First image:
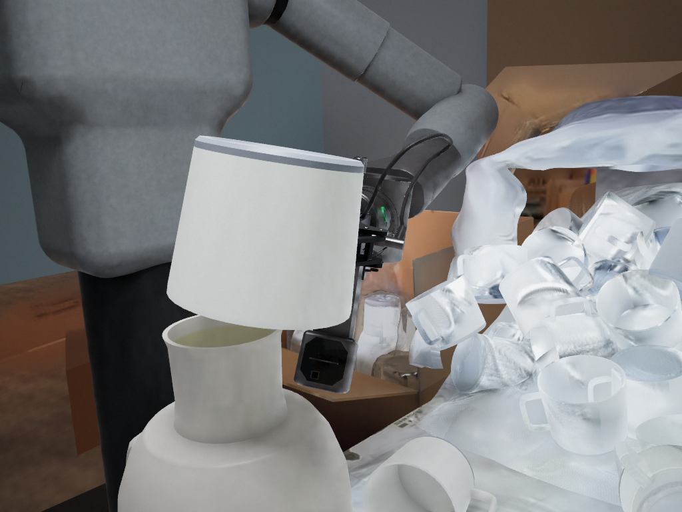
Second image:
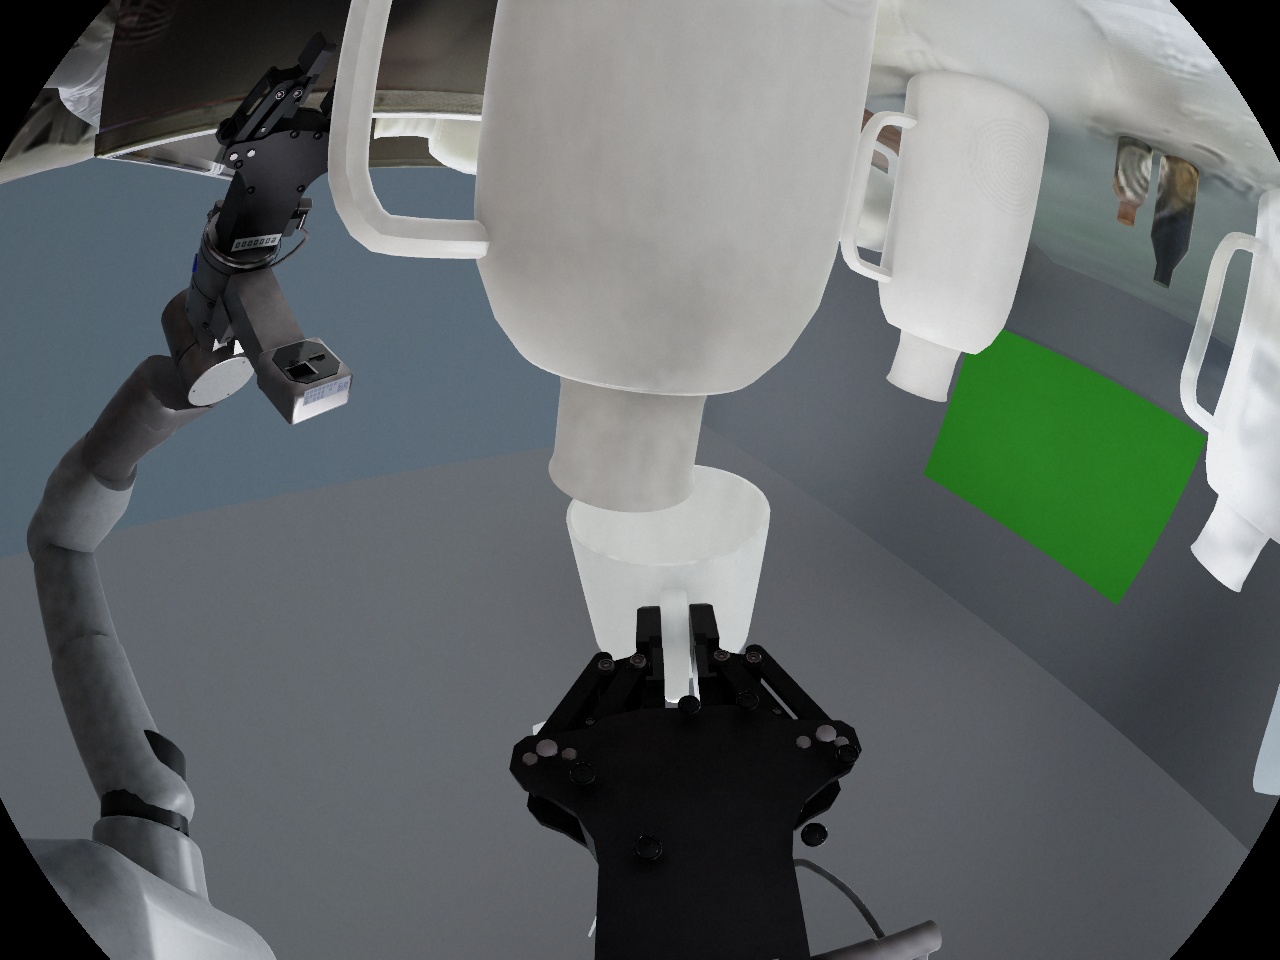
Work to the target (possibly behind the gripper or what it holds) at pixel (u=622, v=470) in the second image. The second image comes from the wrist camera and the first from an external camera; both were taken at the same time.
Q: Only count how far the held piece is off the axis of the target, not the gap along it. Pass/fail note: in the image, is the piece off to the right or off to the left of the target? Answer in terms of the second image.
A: Off to the right
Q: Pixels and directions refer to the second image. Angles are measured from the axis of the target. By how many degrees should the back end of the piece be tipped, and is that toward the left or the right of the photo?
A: 10.9°, toward the left.
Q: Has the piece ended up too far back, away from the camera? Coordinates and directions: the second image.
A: Yes
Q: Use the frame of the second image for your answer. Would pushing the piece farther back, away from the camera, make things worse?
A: Yes
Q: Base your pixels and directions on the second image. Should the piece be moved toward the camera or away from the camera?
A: toward the camera
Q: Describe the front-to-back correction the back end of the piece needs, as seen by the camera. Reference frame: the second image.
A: Leaning away from the camera
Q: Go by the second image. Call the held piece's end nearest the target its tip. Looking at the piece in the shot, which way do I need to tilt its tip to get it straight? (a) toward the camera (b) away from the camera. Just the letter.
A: a
